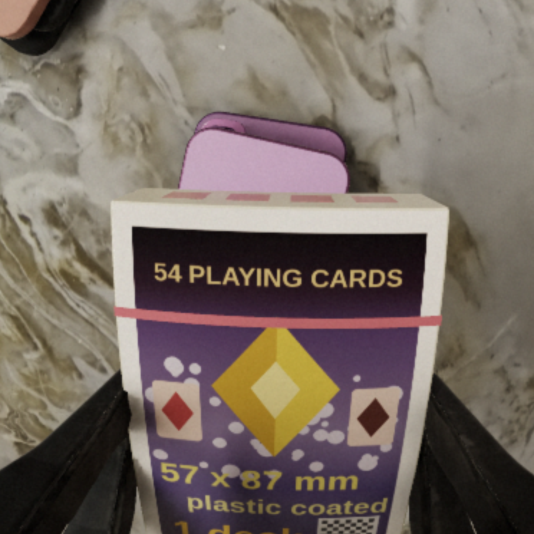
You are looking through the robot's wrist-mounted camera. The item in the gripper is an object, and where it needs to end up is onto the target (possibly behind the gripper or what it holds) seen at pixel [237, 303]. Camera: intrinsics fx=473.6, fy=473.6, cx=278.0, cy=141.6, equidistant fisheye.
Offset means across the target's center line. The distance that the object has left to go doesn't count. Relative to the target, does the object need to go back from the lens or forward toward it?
Back from the lens, 20.7 mm.
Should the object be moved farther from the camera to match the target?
Yes
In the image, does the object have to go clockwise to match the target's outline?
Yes.
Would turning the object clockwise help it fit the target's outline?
Yes.
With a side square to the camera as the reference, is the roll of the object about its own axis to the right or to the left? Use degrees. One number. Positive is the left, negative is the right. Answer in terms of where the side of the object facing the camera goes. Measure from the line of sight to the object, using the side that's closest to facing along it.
2.0
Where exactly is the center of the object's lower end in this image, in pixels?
(277, 382)
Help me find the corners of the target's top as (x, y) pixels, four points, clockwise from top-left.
(190, 120), (357, 157), (280, 448), (138, 414)
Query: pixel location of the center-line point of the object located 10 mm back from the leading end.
(275, 405)
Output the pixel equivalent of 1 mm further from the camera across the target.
2.1
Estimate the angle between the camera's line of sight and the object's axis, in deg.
30.4
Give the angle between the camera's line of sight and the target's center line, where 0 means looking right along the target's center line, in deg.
21.4
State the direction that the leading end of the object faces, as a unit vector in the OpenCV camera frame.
[0.03, -0.02, 1.00]
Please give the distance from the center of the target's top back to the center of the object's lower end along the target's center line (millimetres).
98.5
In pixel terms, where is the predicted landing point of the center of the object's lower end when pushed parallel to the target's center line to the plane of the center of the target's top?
(286, 269)
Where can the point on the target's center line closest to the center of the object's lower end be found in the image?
(189, 432)
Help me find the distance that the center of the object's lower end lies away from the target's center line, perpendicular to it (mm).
27.1
